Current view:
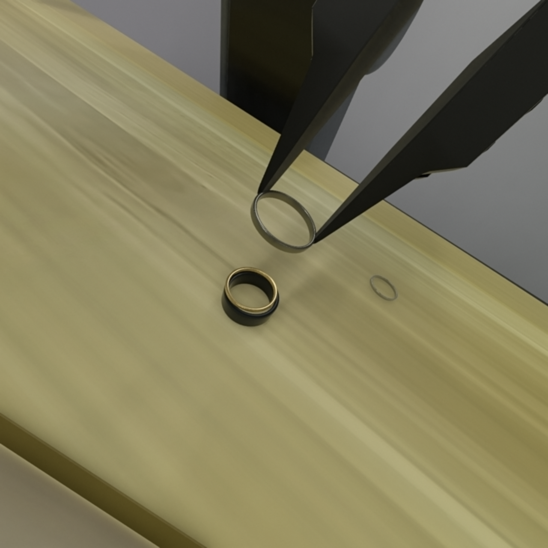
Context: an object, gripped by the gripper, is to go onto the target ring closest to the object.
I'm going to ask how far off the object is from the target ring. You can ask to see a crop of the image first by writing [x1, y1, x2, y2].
[190, 200, 350, 360]
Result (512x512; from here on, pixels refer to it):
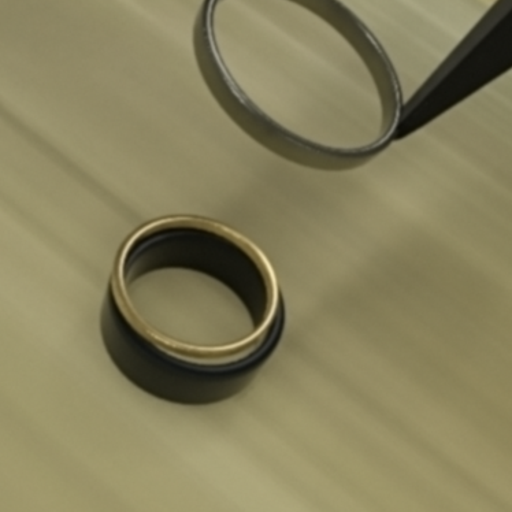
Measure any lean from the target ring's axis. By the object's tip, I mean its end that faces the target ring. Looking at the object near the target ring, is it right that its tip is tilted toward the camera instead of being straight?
No
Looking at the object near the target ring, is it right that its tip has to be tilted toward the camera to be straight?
Yes
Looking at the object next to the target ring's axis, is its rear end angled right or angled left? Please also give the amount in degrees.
12° right
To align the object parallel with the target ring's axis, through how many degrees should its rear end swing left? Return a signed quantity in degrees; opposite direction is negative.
+12
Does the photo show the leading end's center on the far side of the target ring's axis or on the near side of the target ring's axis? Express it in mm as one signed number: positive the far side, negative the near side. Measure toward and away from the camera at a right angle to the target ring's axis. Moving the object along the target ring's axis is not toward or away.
+0.3
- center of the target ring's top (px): (199, 277)
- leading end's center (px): (296, 74)
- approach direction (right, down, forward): [-0.34, 0.62, 0.71]
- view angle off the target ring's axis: 39°
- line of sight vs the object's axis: 53°
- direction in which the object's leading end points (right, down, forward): [-0.48, 0.45, 0.75]
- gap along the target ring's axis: 32.0 mm
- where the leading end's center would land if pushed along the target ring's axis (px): (202, 277)
